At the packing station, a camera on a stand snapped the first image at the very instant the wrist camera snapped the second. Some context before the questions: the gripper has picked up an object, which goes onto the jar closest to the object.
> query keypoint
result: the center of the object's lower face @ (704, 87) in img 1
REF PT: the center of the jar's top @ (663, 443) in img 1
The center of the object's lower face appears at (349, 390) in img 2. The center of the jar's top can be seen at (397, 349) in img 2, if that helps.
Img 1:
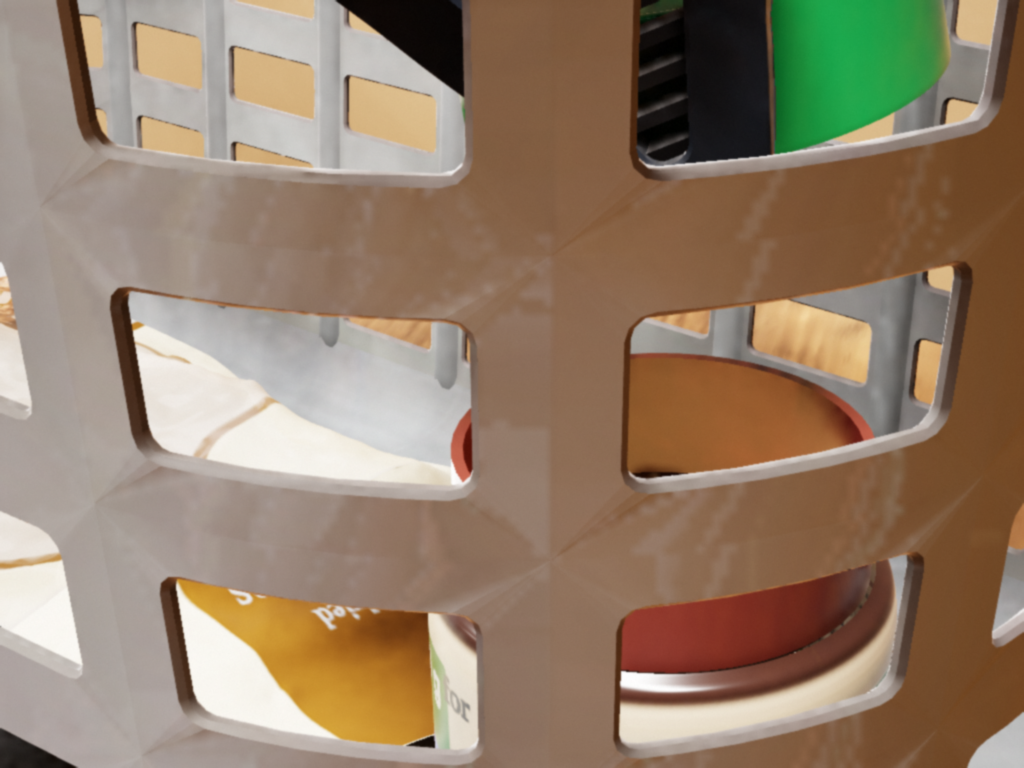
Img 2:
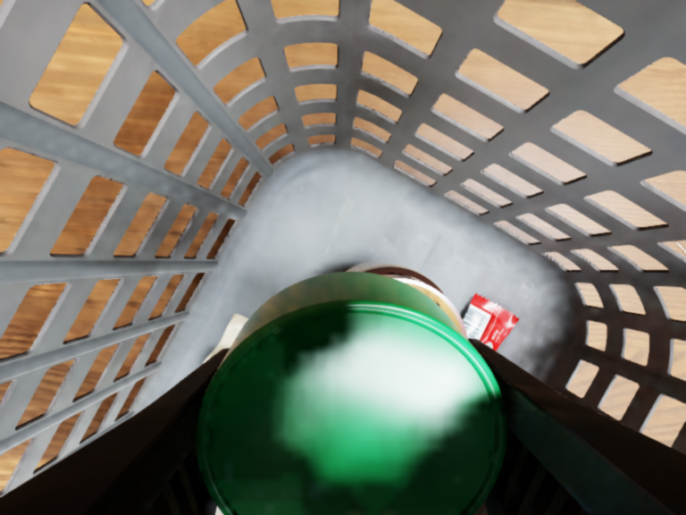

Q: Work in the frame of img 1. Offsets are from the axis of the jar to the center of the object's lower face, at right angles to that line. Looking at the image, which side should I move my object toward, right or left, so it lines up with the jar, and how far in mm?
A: Left, 5 mm
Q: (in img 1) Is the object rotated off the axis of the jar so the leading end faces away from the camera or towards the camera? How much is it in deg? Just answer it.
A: 0.2° towards
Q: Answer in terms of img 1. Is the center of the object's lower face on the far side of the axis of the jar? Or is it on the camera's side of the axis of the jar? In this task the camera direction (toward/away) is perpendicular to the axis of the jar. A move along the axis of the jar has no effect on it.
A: far side
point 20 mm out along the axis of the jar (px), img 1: (664, 311)
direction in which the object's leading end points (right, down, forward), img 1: [0.20, 0.89, 0.41]
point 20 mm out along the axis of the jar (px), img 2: (408, 367)
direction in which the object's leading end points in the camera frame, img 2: [-0.03, -0.21, 0.98]
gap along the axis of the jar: 44 mm
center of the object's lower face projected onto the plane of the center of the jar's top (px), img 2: (345, 341)
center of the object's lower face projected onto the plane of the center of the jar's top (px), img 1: (699, 376)
